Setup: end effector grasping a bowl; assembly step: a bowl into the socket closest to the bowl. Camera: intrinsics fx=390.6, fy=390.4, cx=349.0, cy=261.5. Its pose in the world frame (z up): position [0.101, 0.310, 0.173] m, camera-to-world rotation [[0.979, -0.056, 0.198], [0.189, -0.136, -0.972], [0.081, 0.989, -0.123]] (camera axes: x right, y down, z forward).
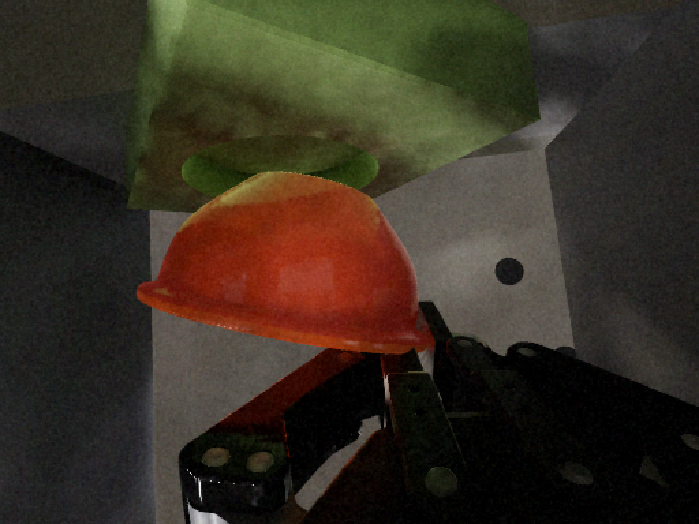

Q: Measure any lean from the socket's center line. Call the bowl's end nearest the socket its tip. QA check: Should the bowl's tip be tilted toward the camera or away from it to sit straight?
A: The tip should be tilted 5° away from the camera.
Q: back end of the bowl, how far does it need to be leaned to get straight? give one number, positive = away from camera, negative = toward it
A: -5°
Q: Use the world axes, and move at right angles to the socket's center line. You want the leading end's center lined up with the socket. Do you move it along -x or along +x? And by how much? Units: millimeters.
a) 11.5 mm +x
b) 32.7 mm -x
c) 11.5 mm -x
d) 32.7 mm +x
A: c
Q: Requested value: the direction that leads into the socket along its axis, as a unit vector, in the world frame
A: [0.00, 0.00, -1.00]
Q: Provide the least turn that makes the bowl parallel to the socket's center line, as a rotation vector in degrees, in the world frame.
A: [-6, 15, 0]
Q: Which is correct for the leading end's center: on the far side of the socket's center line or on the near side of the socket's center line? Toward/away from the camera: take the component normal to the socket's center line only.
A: Near side
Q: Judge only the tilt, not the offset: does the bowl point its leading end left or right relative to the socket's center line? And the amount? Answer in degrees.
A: Right, 15°
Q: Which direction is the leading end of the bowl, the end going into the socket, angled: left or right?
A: right
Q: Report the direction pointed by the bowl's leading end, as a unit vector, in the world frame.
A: [0.26, 0.11, -0.96]
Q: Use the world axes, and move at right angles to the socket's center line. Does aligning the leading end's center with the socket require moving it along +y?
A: No
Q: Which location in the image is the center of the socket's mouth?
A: [284, 178]
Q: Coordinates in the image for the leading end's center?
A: [315, 192]
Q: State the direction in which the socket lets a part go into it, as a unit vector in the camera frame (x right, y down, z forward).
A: [-0.08, -0.99, 0.12]
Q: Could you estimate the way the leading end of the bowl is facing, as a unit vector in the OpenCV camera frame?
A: [0.19, -0.98, 0.07]
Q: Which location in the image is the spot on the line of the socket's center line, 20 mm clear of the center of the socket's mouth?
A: [287, 224]
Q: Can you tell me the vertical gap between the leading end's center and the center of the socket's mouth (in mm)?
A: 9.2 mm
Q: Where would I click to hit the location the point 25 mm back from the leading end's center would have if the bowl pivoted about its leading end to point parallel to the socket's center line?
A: [319, 252]
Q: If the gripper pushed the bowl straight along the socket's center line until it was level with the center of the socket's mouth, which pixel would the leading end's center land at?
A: [313, 170]
